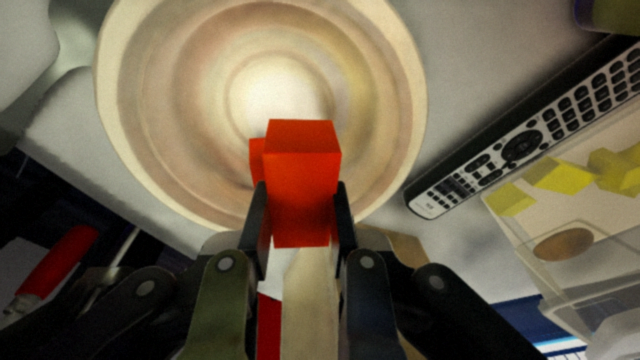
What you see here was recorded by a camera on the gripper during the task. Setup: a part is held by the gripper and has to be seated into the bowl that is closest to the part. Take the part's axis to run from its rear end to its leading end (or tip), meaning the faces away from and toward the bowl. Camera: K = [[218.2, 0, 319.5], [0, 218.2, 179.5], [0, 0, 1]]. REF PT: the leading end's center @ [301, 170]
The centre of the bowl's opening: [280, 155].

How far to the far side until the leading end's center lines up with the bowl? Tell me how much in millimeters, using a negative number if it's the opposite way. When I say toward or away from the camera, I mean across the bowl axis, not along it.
-7.8

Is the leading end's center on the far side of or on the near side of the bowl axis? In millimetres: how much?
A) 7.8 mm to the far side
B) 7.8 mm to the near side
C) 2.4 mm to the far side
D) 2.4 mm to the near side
A

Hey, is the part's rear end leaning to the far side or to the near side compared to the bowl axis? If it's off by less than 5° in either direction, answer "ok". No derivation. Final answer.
ok

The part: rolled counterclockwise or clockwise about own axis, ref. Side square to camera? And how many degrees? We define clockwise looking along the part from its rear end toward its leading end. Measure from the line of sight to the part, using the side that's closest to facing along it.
clockwise, 1.5°

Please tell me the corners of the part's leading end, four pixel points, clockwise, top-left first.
[268, 118], [332, 119], [323, 207], [277, 208]

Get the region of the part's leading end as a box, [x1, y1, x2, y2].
[268, 118, 332, 208]

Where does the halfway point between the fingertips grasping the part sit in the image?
[302, 197]

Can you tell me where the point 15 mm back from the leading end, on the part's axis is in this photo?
[301, 188]

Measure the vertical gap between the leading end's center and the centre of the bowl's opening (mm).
2.0 mm

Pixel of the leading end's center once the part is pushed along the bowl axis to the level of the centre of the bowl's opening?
[300, 168]

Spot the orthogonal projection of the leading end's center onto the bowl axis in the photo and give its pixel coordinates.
[279, 158]

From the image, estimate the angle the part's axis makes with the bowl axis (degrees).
1.0°
